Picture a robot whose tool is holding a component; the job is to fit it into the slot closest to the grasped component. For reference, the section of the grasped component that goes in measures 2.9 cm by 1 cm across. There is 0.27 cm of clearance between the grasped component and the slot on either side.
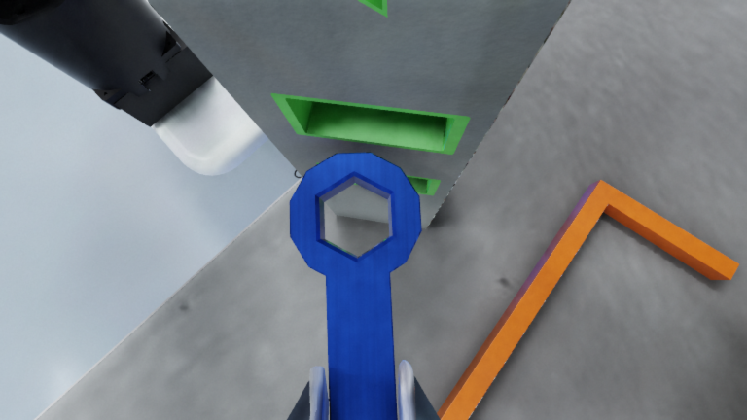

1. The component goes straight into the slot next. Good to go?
Not yet. Tilt the component's rear end 12.9° left and 5.1° toward the camera, pivoting on its leading end. Twist it 6.0° counterclockwise, as seen from its rear end. Move the component 2 mm right and 8 mm toward the camera. Then guide it straight in.
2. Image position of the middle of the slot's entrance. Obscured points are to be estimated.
[370, 126]
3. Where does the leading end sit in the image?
[353, 158]
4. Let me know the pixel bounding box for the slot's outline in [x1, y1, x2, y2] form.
[284, 97, 455, 151]
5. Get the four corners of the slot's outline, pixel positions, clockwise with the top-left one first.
[284, 97], [455, 118], [442, 151], [305, 133]
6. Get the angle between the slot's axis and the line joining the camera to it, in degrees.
62.9°
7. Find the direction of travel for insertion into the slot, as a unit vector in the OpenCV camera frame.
[0.17, -0.96, 0.21]
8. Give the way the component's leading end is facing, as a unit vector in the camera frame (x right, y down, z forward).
[-0.05, -0.99, 0.10]
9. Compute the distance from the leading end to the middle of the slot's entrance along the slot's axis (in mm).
5 mm
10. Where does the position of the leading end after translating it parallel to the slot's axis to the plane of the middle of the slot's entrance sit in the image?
[357, 139]
